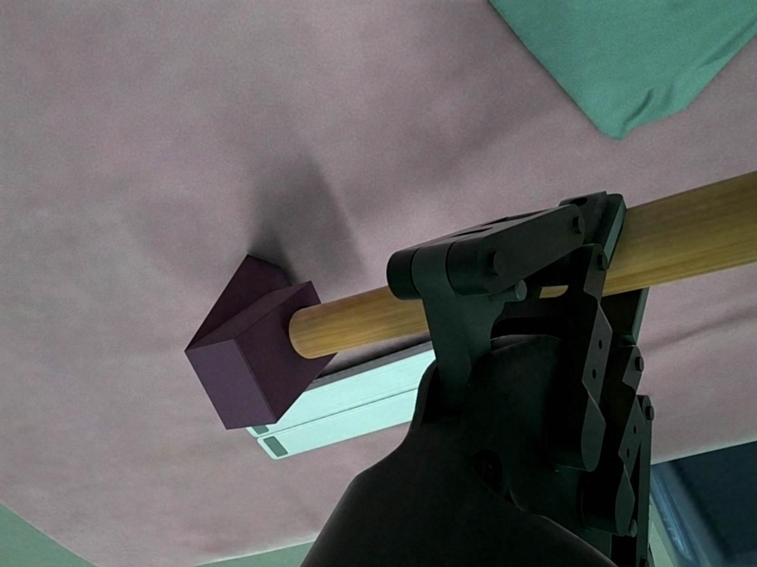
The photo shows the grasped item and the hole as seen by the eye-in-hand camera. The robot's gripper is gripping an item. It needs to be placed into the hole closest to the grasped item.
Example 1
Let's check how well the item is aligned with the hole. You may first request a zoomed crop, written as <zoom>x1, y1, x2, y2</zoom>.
<zoom>200, 180, 470, 450</zoom>
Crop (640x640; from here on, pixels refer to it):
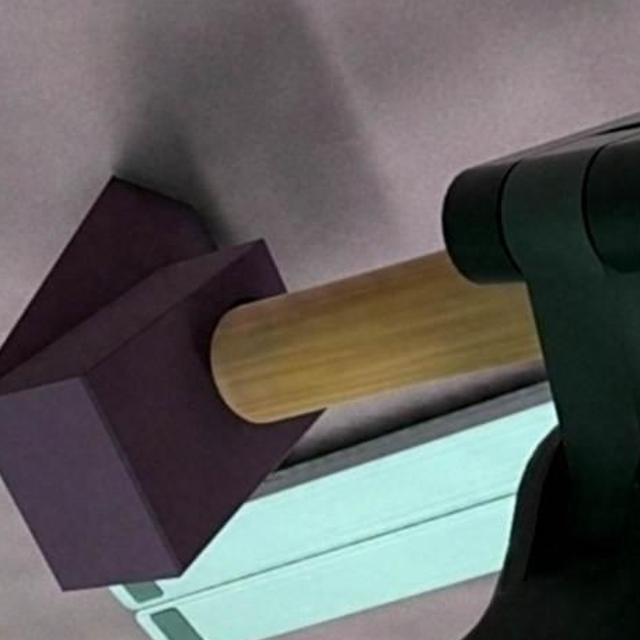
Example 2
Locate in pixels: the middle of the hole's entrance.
(257, 354)
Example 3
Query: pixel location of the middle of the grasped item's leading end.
(248, 365)
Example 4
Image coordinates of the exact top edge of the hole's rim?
(244, 297)
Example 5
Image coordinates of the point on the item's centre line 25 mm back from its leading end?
(334, 343)
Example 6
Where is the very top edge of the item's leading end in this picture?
(235, 308)
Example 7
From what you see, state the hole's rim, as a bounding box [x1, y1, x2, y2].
[218, 296, 292, 412]
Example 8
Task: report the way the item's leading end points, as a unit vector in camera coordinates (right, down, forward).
[-0.83, 0.25, 0.50]
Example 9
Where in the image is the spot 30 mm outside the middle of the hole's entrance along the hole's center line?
(359, 330)
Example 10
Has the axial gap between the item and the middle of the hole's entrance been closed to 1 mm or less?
No
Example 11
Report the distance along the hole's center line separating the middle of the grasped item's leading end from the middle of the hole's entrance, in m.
0.0073
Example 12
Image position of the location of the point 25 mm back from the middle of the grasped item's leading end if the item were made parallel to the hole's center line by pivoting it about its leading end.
(338, 344)
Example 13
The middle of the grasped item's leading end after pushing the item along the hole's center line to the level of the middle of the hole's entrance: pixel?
(223, 371)
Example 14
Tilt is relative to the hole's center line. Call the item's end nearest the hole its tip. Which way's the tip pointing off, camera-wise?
Away from the camera.
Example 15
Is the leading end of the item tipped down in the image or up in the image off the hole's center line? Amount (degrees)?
1° down
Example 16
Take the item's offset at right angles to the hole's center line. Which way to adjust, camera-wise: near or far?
Far.
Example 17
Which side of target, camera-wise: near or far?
Near.
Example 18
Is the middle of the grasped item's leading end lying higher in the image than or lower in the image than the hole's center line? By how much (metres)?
0.0021 m lower
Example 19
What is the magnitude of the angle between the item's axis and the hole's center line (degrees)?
3
